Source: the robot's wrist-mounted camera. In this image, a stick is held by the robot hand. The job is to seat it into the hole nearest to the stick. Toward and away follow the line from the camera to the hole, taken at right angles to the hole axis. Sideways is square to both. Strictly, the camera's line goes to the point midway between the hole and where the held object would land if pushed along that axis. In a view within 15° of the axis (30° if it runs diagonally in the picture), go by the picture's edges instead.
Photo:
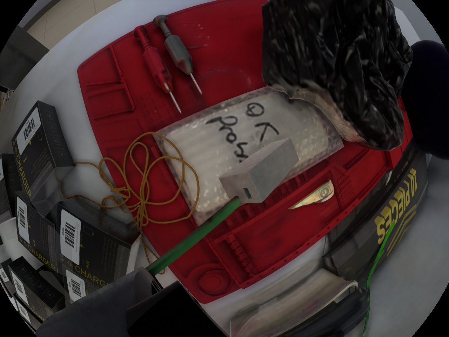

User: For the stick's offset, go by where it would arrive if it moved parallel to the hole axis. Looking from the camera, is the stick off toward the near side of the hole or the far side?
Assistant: Far side
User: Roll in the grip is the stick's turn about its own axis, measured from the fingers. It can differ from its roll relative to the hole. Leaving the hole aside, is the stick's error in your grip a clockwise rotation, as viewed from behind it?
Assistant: Yes
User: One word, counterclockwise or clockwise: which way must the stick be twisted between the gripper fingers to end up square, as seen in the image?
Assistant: counterclockwise
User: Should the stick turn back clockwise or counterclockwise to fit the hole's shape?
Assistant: counterclockwise
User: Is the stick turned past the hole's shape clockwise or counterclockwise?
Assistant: clockwise
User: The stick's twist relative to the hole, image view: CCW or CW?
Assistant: CW
